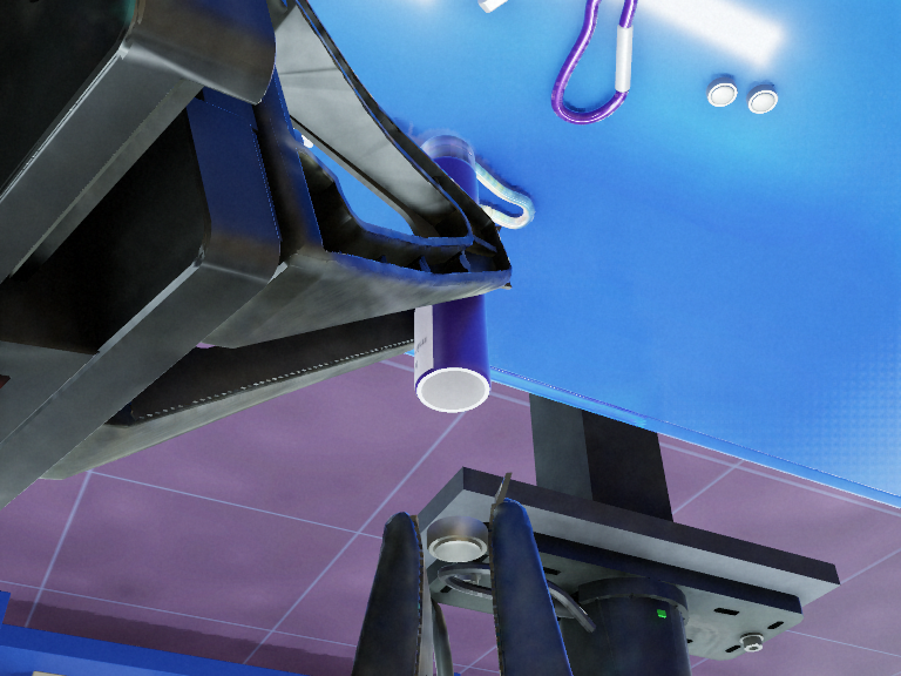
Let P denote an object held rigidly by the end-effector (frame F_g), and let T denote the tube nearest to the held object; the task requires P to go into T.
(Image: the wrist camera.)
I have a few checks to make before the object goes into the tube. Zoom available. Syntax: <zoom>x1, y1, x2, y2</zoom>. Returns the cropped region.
<zoom>320, 270, 670, 620</zoom>
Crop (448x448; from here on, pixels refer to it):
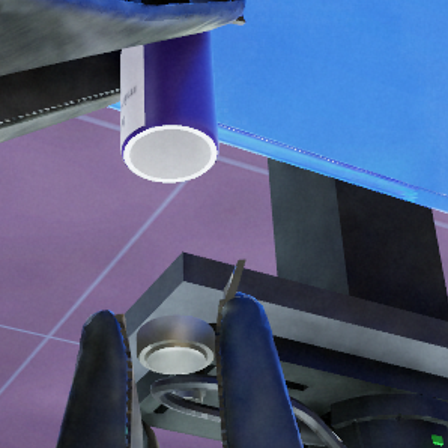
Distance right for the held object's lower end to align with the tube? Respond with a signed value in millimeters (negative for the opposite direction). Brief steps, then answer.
Leading end at (175, 332), tube at (170, 154)
Gap along the axis ≈ 29.9 mm
Pushed straight in, it lands at (171, 122)
Its miss has a component of 1.6 px right
Scale that way ≈ 7.76 px/mm
Offset = 1.6 / 7.76 = 0.2 mm
Answer: -0.2
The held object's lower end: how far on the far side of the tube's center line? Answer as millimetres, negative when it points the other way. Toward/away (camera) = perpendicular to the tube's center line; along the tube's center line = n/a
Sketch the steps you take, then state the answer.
Leading end at (175, 332), tube at (170, 154)
Gap along the axis ≈ 29.9 mm
Pushed straight in, it lands at (171, 122)
Its miss has a component of 31.5 px towards the camera
Scale that way ≈ 4.75 px/mm
Offset = 31.5 / 4.75 = 6.6 mm
Answer: -6.6
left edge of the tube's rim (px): (129, 154)
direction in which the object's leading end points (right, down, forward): [-0.02, -0.77, 0.64]
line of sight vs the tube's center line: 53°
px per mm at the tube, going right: 7.6
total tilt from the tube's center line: 1°
